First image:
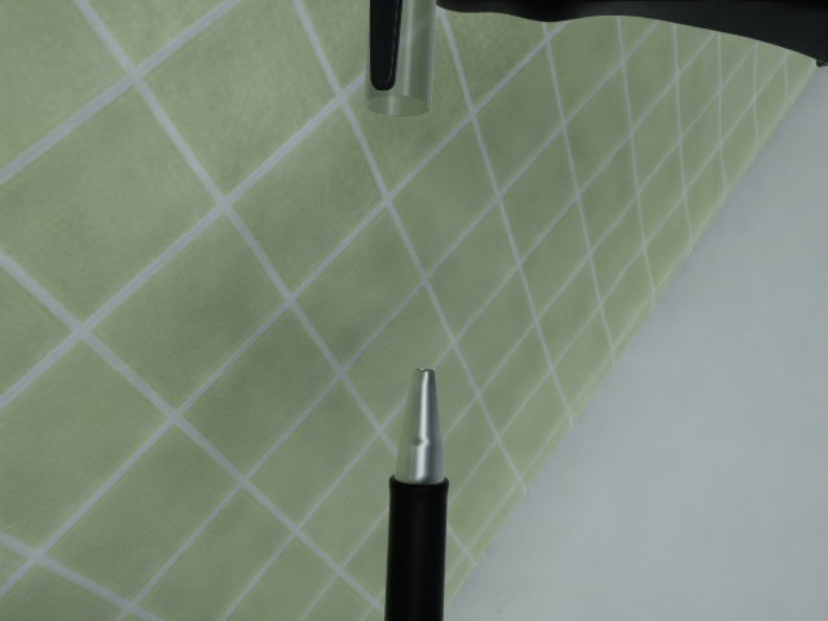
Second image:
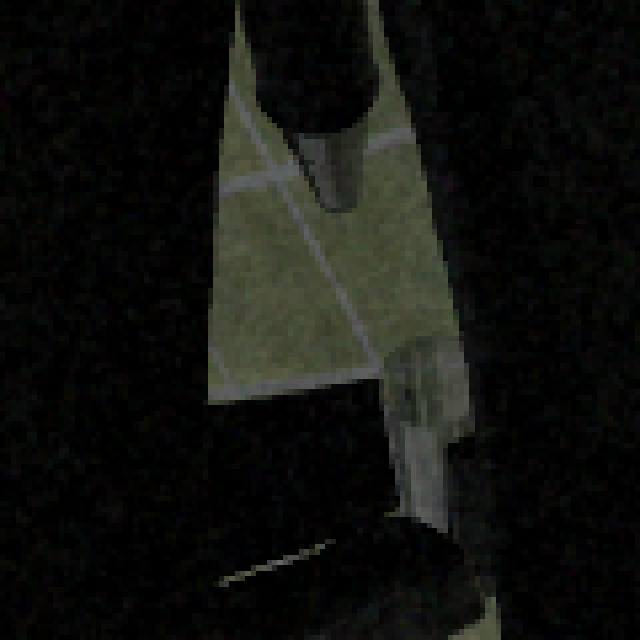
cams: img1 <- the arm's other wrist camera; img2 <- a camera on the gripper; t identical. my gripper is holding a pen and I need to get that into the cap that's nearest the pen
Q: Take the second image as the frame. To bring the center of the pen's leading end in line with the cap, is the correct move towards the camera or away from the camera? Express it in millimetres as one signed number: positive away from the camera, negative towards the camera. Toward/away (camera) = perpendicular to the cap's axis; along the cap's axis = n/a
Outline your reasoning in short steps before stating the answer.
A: The second image: leading end at (339, 198), cap at (434, 380)
The first image: leading end at (423, 369), cap at (397, 106)
Let g be the gap along the axis, d the offset away from the second image's camera, and s the offset to the right in the second image
s ≈ -5.4 mm
In the second image it looks 14.4 mm out along the axis: 0.43 g + 0.9 d + 0.03 s = 14.4
In the first image it looks 35.2 mm out along the axis: 0.95 g + 0.3 d + 0.02 s = 35.2
Solving: g = 37.8 mm, d = -1.9 mm
So: 1.9
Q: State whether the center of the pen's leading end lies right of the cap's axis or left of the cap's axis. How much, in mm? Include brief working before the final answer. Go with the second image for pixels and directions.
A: Leading end at (339, 198), cap at (434, 380)
Gap along the axis ≈ 37.6 mm
Pushed straight in, it lands at (376, 407)
Its miss has a component of 61.3 px left
Scale that way ≈ 11.25 px/mm
Offset = 61.3 / 11.25 = 5.4 mm
So: 5.4 mm left
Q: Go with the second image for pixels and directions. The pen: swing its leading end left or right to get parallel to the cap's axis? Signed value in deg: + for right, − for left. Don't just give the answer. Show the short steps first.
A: Leading end at (339, 198)
20 mm back along its center line: (311, 47)
If it were straight, that would be at (313, 46)
The difference has a component of 2.3 px left
At about 15.11 px/mm, that's 2.3 / 15.11 = 0.2 mm
Its back end leans asin(0.2 / 20) = 1° that way, so its leading end points right
So: -1
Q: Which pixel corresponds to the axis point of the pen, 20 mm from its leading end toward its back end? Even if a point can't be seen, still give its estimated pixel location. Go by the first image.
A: (417, 511)
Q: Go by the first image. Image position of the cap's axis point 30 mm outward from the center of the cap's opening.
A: (388, 313)
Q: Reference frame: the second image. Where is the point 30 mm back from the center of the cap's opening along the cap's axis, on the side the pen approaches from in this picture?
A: (414, 216)
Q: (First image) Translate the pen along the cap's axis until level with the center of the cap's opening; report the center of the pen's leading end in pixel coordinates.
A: (435, 103)
